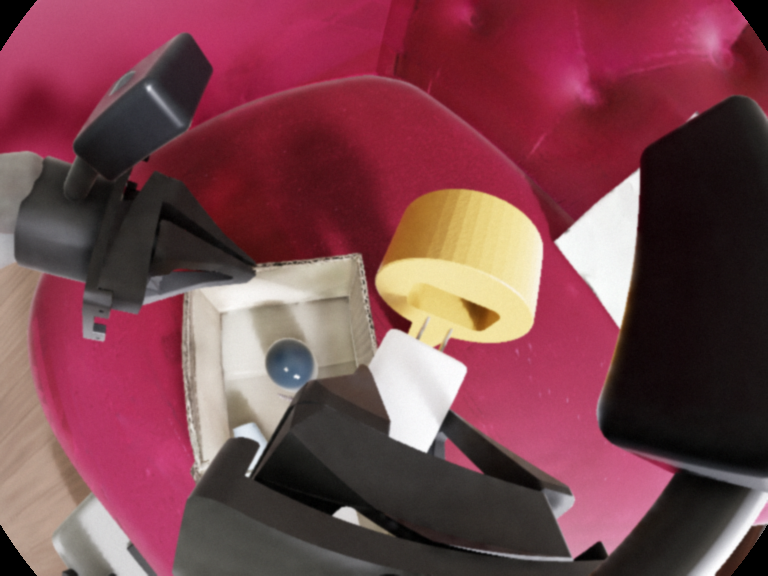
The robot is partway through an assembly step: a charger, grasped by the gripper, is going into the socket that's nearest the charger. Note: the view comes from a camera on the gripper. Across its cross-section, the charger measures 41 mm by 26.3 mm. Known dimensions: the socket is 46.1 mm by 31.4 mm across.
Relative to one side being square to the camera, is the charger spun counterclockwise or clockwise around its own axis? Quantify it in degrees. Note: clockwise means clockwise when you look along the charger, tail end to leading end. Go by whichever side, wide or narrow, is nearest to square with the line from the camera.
Clockwise, 7°
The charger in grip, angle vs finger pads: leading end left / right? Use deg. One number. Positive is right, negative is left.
1
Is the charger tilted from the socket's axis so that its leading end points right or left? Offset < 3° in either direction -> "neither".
Right
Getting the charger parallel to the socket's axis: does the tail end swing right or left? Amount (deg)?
Right, 7°
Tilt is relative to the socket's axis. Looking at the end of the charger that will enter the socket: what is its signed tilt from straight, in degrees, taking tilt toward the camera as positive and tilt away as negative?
2°
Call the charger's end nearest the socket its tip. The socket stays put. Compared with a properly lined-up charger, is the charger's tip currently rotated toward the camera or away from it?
The tip is rotated 2° toward the camera.
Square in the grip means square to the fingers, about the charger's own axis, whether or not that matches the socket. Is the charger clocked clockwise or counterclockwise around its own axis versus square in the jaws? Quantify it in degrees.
Counterclockwise, 12°
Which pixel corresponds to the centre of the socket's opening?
[451, 309]
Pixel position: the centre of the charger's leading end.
[439, 323]
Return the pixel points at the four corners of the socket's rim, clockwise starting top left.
[415, 279], [505, 315], [479, 333], [404, 303]
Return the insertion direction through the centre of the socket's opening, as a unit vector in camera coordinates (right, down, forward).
[0.36, -0.84, 0.41]
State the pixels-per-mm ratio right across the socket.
2.0
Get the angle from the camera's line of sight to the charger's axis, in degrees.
71°
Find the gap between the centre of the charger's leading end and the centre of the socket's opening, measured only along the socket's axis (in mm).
10 mm
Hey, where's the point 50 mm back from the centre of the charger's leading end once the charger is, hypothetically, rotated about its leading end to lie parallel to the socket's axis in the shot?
[405, 421]
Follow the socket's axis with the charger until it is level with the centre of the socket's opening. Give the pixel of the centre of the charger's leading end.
[444, 306]
